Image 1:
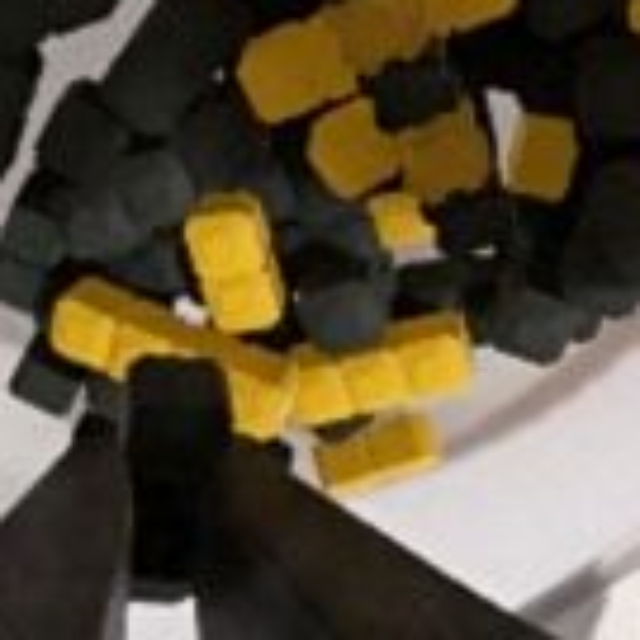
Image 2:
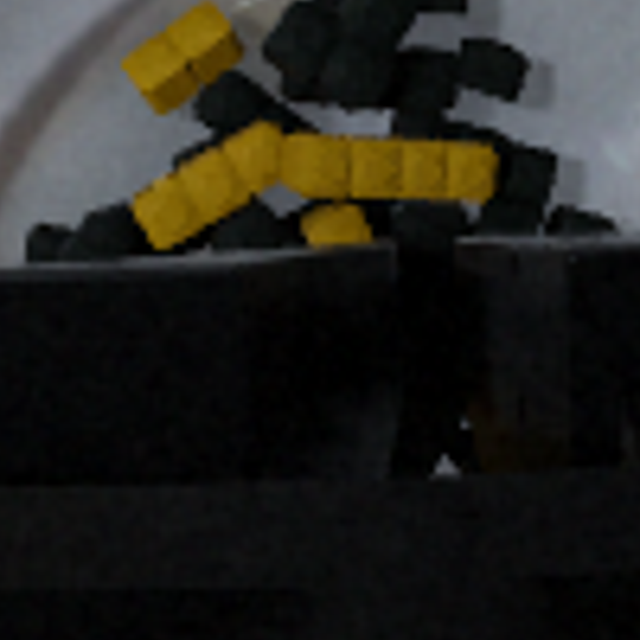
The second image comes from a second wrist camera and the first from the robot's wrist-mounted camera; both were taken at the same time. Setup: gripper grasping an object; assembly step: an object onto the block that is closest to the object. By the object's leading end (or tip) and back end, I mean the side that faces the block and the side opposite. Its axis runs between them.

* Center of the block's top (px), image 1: (230, 278)
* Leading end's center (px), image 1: (158, 460)
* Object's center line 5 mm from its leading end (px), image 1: (162, 499)
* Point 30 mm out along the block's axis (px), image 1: (182, 449)
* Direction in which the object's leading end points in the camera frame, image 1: [-0.04, -0.51, 0.86]
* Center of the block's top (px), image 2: (354, 264)
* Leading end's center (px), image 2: (427, 302)
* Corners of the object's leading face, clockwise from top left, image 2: (392, 197), (470, 200), (462, 404), (386, 401)
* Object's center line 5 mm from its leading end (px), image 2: (427, 310)
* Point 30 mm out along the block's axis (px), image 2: (409, 308)
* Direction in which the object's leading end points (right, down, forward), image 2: [0.00, 0.04, 1.00]
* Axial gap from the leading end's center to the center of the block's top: 31 mm
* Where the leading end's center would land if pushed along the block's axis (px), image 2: (368, 257)
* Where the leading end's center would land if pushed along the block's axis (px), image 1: (213, 281)
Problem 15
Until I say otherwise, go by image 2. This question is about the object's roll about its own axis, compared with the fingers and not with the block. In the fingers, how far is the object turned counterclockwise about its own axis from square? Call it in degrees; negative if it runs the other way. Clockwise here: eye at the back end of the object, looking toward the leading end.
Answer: -5.1
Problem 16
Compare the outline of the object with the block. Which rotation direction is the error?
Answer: Clockwise
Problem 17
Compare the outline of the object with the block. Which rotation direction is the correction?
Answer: Counterclockwise
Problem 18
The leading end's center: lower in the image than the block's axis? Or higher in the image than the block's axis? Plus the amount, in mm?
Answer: Higher, 1 mm
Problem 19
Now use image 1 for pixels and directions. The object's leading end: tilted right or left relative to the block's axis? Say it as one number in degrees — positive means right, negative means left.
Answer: -14.8
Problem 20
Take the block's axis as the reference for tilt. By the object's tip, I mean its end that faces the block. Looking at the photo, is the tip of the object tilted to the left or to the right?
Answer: To the left.
